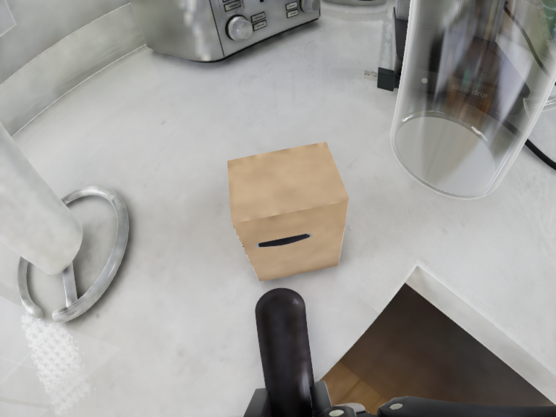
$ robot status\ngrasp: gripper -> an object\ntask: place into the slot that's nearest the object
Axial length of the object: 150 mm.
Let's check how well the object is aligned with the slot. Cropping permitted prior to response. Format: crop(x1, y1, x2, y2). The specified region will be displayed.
crop(190, 157, 450, 417)
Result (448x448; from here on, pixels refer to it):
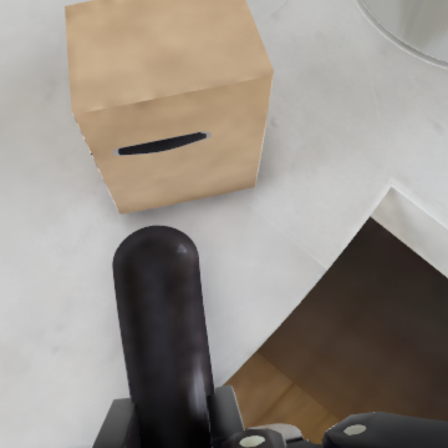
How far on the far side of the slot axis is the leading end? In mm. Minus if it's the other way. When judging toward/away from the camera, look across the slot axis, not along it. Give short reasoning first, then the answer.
Leading end at [150, 227], slot at [162, 145]
Gap along the axis ≈ 18.7 mm
Pushed straight in, it lands at [141, 172]
Its miss has a component of 23.1 px further from the camera
Scale that way ≈ 1.53 px/mm
Offset = 23.1 / 1.53 = 15.1 mm
So: 15.1
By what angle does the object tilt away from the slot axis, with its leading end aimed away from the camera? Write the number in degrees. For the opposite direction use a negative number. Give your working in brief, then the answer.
If it were straight, the object would be seen about 70° from end-on
It's seen about 66° from end-on
Its rear end leans 70 - 66 = 4° nearer to the camera, so its leading end points further from the camera
So: 4
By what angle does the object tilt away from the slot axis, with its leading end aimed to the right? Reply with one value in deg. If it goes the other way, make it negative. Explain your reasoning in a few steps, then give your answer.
Leading end at [150, 227]
50 mm back along its center line: [176, 393]
If it were straight, that would be at [179, 393]
The difference has a component of 3.1 px to the left
At about 3.79 px/mm, that's 3.1 / 3.79 = 0.8 mm
Its rear end leans asin(0.8 / 50) = 1° that way, so its leading end points to the right
So: 1
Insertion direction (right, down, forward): [-0.16, -0.79, 0.59]
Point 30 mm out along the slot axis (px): [181, 242]
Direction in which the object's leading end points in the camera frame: [-0.13, -0.75, 0.65]
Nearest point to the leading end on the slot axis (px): [174, 204]
